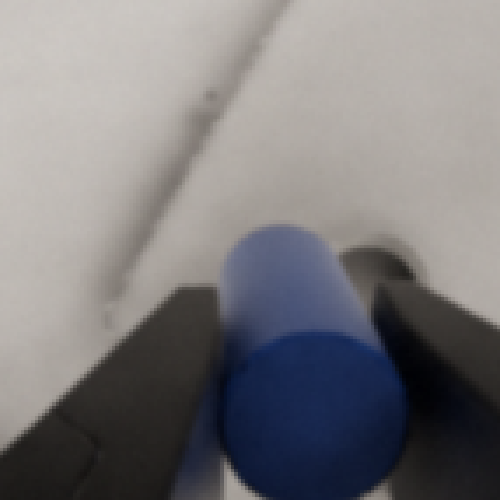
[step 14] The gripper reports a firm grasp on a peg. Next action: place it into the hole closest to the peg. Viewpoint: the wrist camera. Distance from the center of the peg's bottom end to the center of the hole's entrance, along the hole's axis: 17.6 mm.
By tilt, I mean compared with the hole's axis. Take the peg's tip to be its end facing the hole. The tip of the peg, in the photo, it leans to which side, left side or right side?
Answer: left
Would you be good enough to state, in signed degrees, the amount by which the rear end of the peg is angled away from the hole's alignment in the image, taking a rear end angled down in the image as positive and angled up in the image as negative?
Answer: +19.5°
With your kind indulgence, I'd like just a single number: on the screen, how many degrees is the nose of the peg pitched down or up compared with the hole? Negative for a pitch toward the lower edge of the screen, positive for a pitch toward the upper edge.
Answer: +19.5°
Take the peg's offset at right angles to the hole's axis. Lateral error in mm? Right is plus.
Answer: -12.3 mm
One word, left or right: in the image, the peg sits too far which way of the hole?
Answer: left
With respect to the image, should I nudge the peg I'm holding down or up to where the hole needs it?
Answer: up
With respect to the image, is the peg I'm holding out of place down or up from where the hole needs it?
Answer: down
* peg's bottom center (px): (281, 286)
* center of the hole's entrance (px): (371, 291)
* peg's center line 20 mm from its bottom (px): (292, 329)
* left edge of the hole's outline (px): (312, 292)
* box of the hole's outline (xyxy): [312, 233, 430, 350]
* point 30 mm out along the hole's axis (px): (384, 266)
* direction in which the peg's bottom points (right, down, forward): [0.00, -0.20, 0.98]
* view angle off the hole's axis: 6.3°
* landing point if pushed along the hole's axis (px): (285, 298)
